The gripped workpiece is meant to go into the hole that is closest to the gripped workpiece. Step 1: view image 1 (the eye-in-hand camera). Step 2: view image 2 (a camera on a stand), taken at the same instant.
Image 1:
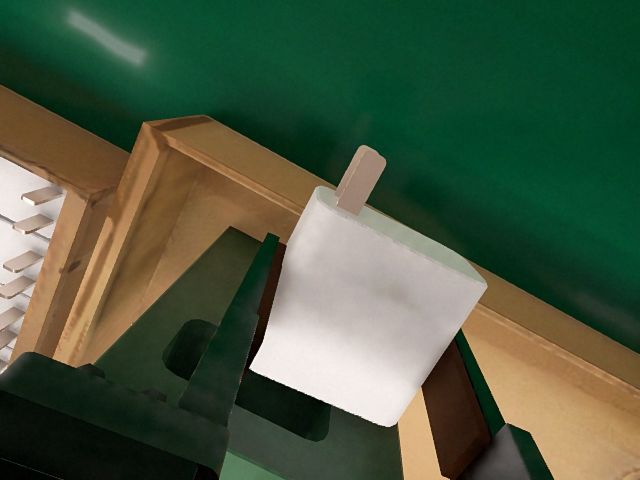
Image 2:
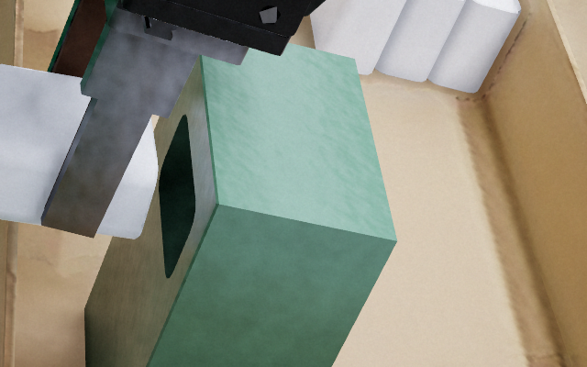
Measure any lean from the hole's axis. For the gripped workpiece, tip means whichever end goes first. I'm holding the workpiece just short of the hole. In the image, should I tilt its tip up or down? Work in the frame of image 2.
Down
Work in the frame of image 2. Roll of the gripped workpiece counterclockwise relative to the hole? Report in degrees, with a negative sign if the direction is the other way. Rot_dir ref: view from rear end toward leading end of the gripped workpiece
+5.0
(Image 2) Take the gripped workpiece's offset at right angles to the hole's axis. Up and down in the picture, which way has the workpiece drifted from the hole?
Up
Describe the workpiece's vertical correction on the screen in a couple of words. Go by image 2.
Move it down
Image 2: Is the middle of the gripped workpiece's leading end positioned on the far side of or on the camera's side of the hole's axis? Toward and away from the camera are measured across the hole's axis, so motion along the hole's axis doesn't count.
far side
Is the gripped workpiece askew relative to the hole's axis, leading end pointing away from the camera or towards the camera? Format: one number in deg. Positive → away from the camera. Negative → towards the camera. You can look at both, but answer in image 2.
-1.2
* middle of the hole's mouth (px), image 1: (253, 375)
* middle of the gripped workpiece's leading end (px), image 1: (317, 371)
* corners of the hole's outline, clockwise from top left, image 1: (192, 313), (333, 384), (326, 449), (153, 363)
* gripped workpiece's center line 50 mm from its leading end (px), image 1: (400, 230)
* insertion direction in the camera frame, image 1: [-0.46, 0.83, 0.31]
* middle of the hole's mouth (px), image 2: (176, 194)
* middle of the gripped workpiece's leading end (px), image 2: (142, 162)
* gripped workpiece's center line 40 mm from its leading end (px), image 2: (14, 142)
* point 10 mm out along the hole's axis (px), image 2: (144, 188)
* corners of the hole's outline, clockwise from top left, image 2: (186, 105), (197, 215), (166, 288), (157, 176)
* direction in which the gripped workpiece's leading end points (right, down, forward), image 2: [0.95, 0.15, 0.28]
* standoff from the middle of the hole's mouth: 0.9 cm
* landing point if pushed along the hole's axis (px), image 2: (169, 168)
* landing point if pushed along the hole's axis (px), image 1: (304, 392)
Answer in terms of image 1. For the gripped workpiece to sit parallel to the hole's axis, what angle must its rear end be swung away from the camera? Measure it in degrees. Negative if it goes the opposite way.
-2.8
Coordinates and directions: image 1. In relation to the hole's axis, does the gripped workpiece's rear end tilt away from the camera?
yes
